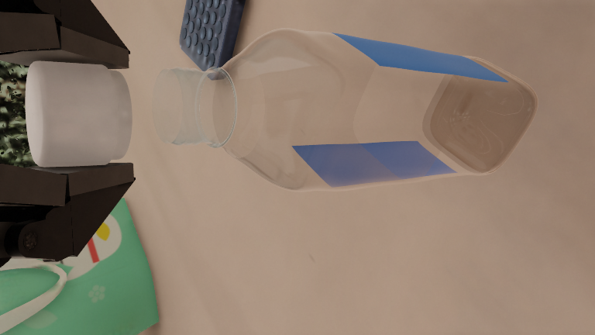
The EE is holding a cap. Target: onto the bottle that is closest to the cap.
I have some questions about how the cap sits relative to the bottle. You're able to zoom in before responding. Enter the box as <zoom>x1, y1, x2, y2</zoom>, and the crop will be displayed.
<zoom>0, 0, 250, 250</zoom>
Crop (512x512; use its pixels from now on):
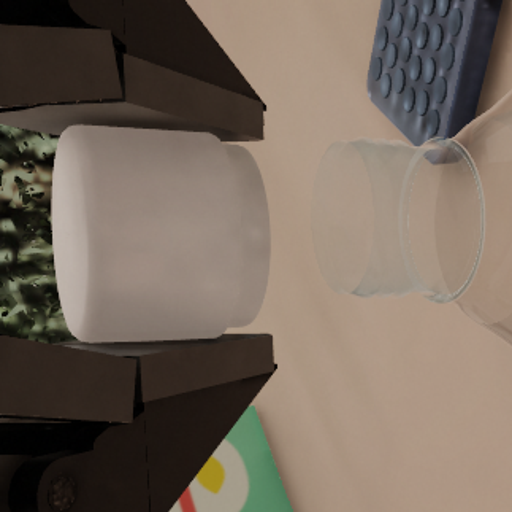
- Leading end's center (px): (240, 236)
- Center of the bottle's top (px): (352, 218)
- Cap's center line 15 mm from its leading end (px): (139, 235)
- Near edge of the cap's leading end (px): (271, 238)
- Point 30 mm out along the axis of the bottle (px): (158, 214)
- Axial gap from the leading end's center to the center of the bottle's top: 16 mm
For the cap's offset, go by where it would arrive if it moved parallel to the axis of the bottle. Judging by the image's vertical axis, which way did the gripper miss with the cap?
Down
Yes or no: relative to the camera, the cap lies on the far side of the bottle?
Yes
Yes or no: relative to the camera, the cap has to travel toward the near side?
Yes
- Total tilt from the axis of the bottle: 1 deg
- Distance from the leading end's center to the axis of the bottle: 7 mm
